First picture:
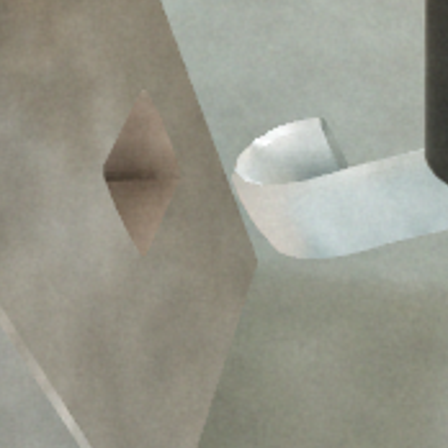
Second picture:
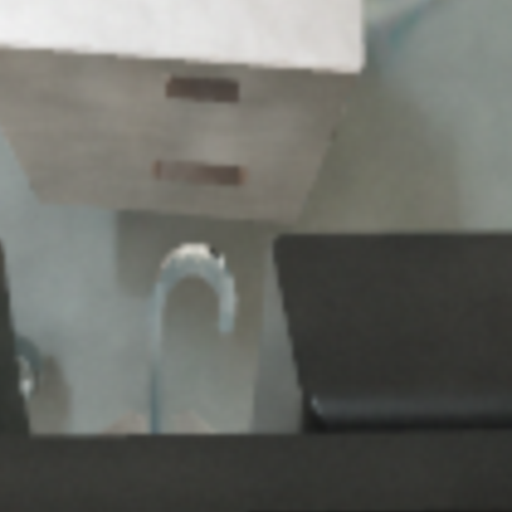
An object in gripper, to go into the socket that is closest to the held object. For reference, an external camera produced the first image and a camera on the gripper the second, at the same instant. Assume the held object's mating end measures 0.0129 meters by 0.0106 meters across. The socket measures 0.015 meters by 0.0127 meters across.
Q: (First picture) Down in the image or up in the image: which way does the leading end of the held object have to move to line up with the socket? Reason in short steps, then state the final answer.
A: Leading end at (249, 202), socket at (144, 172)
Gap along the axis ≈ 10.6 mm
Pushed straight in, it lands at (158, 204)
Its miss has a component of 32.8 px down in the image
Scale that way ≈ 9.23 px/mm
Offset = 32.8 / 9.23 = 3.6 mm
So: Up
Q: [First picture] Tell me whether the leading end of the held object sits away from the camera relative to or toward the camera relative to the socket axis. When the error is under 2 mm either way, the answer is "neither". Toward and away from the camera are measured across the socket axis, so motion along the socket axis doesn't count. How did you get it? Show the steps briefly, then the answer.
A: The first picture: leading end at (249, 202), socket at (144, 172)
The second picture: leading end at (193, 252), socket at (199, 173)
Let g be the gap along the axis, d the offset away from the first picture's camera, and s the offset downward in the first picture
s ≈ 3.6 mm
In the first picture it looks 10.8 mm out along the axis: 0.9 g + 0.44 d - 0.01 s = 10.8
In the second picture it looks 0.0 mm across the axis (right is positive): 0.76 d - 0.65 s = 0.0
Solving: g = 10.5 mm, d = 3.1 mm
So: Away
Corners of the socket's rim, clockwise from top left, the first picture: (145, 82), (182, 171), (142, 263), (99, 173)
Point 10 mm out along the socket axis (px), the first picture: (233, 169)
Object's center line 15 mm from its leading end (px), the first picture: (380, 172)
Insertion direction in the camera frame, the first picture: [-0.98, 0.01, 0.18]
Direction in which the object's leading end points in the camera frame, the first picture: [-0.95, 0.19, 0.25]
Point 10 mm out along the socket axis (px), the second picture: (194, 243)
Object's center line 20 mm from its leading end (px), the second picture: (194, 401)
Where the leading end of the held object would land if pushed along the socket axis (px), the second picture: (198, 180)
